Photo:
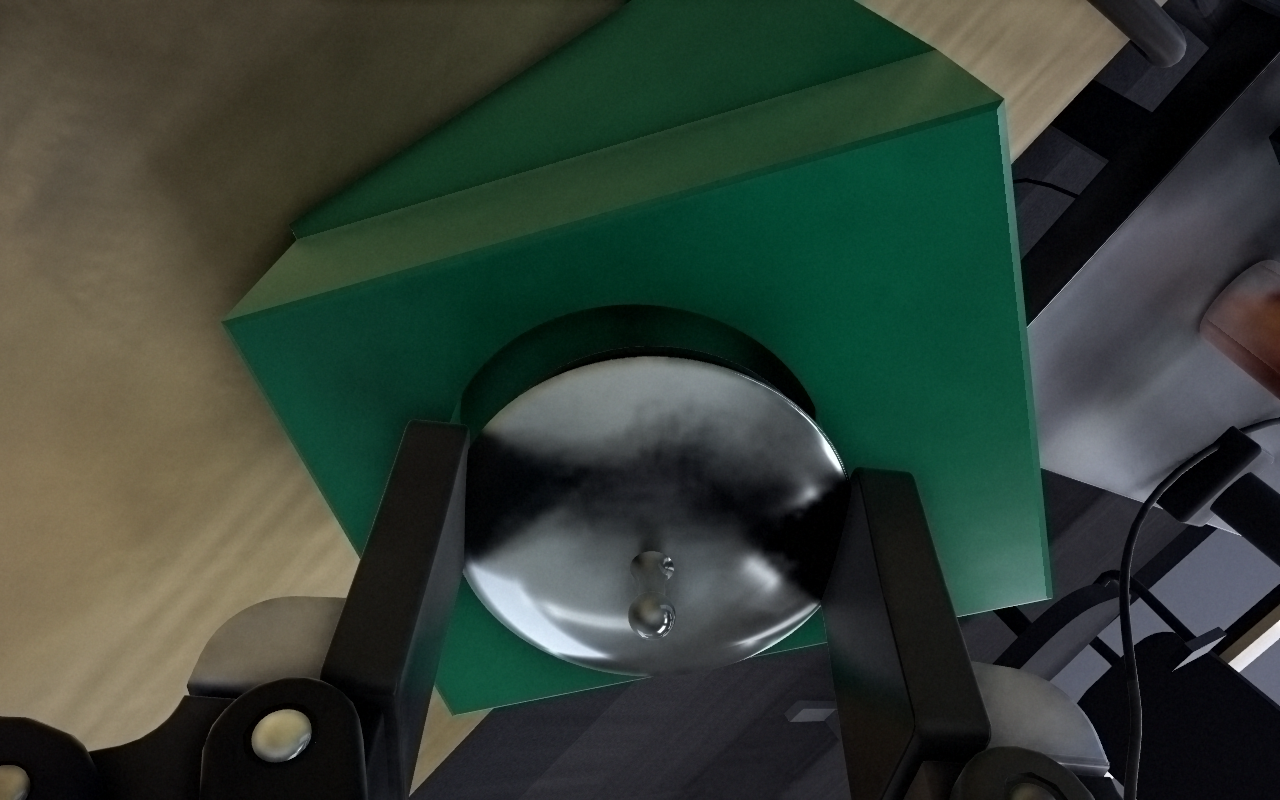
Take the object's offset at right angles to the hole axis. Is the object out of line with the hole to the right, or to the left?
right
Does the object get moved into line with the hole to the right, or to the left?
left
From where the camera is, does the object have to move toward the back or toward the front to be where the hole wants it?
back
